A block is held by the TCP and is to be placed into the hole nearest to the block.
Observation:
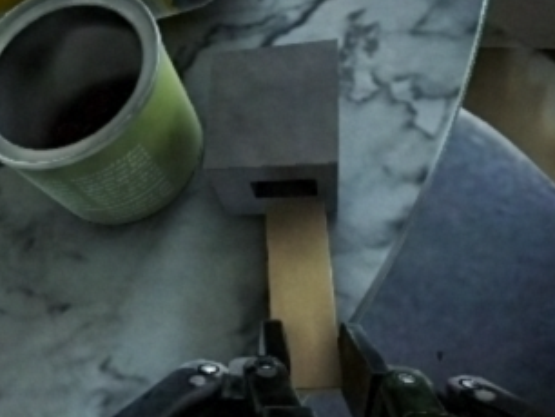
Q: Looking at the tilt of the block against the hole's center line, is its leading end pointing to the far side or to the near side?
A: far side
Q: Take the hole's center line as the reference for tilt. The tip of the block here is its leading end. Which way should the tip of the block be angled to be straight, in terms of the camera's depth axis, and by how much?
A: Toward the camera, 7°
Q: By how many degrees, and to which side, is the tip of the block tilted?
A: 5° to the left
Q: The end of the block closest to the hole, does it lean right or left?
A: It leans left.
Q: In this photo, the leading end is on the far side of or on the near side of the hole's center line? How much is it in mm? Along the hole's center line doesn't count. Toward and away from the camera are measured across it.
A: 14 mm to the far side
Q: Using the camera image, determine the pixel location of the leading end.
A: (294, 212)
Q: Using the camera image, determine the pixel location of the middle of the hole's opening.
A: (284, 189)
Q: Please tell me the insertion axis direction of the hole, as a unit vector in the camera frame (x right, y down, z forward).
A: [0.06, -0.96, 0.26]
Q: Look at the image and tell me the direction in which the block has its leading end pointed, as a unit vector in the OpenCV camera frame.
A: [0.00, -0.92, 0.39]
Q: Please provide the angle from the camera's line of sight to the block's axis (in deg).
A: 60
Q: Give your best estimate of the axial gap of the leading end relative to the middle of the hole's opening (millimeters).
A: 4
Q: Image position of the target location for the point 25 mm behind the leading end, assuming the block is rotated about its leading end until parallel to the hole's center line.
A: (293, 267)
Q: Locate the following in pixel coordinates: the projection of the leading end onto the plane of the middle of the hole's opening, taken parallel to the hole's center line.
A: (295, 203)
